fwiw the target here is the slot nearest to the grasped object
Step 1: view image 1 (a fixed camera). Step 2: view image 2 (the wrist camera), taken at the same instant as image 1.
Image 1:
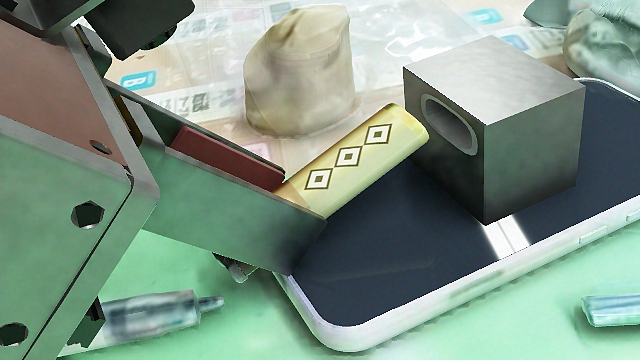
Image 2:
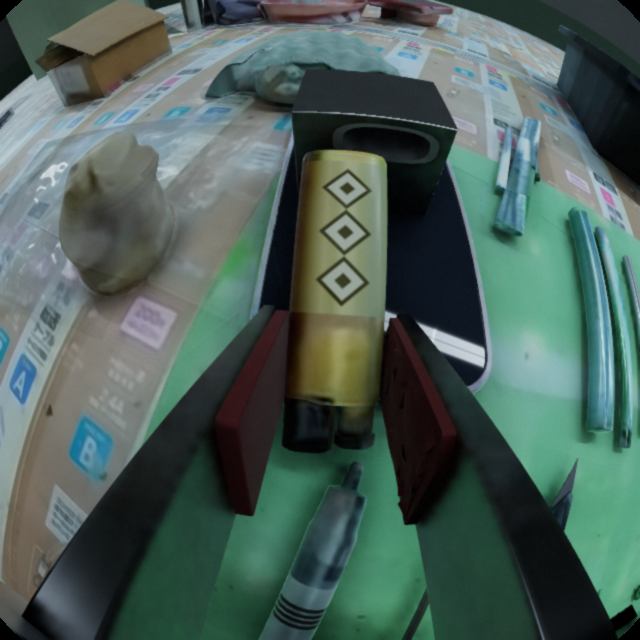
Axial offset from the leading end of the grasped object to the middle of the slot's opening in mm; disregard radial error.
6.7 mm
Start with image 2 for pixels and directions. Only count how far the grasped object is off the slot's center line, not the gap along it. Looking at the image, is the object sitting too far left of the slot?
Yes
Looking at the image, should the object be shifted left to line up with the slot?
No
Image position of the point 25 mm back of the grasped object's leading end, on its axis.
(341, 235)
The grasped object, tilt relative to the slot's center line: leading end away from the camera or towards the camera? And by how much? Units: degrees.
19° towards
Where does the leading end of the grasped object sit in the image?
(345, 157)
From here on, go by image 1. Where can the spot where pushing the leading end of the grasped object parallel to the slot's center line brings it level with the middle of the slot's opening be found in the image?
(427, 112)
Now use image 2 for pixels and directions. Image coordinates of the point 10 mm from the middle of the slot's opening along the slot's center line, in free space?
(389, 162)
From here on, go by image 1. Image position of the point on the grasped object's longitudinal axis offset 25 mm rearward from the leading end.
(353, 162)
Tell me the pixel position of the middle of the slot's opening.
(447, 123)
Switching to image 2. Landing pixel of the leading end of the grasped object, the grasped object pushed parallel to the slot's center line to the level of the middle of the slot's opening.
(345, 145)
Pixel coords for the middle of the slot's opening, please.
(386, 143)
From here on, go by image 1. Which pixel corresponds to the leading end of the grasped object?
(410, 119)
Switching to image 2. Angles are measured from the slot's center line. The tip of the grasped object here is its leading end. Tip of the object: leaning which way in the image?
Right
